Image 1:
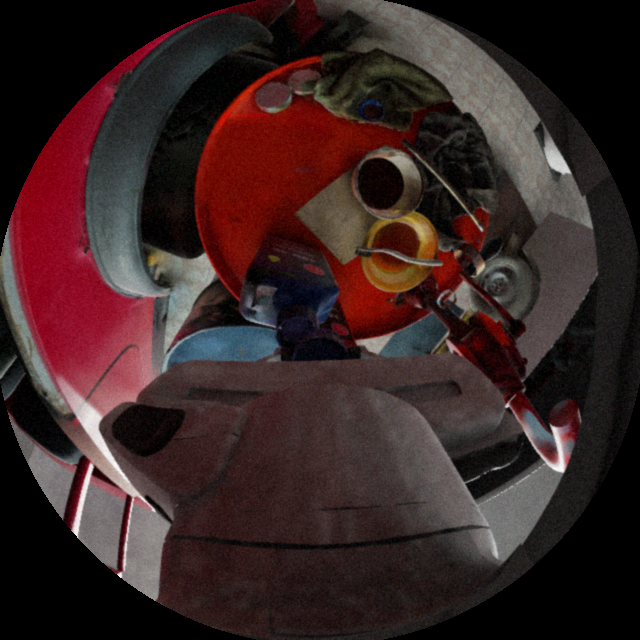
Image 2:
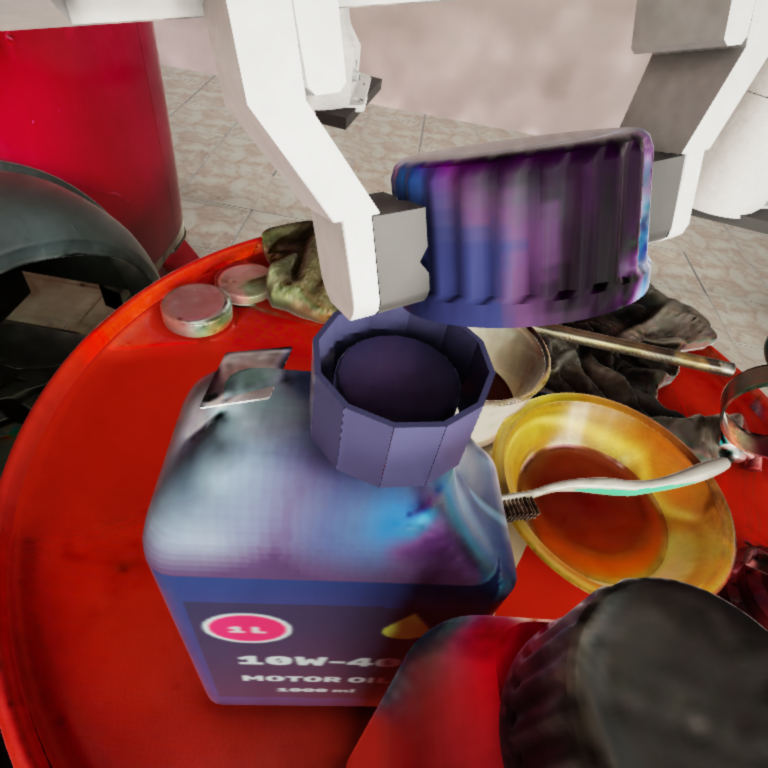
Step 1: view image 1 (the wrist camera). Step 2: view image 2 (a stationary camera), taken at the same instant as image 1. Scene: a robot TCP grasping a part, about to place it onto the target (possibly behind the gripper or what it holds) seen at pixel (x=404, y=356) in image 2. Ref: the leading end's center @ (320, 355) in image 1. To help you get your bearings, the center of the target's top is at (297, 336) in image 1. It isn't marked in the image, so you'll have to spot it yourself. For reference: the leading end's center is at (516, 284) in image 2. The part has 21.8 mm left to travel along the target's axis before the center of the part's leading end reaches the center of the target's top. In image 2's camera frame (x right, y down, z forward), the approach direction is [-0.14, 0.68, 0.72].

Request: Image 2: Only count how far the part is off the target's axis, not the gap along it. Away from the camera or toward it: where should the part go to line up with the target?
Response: Toward it

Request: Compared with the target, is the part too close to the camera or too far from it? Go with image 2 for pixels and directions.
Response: Too far

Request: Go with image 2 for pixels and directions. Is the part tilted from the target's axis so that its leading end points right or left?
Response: right

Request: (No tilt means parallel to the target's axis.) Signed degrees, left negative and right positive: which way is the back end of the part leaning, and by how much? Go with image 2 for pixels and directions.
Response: -20°

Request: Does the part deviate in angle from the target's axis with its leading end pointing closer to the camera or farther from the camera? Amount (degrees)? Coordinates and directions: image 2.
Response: closer, 16°

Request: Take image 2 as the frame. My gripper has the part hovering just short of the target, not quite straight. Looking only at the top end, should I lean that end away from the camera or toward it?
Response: Toward the camera.
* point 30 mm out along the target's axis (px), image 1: (299, 358)
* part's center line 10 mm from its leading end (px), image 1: (320, 359)
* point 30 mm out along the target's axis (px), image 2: (430, 241)
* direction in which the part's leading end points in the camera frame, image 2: [0.13, 0.89, 0.44]
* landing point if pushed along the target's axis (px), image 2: (487, 360)
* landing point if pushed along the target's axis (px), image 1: (318, 339)
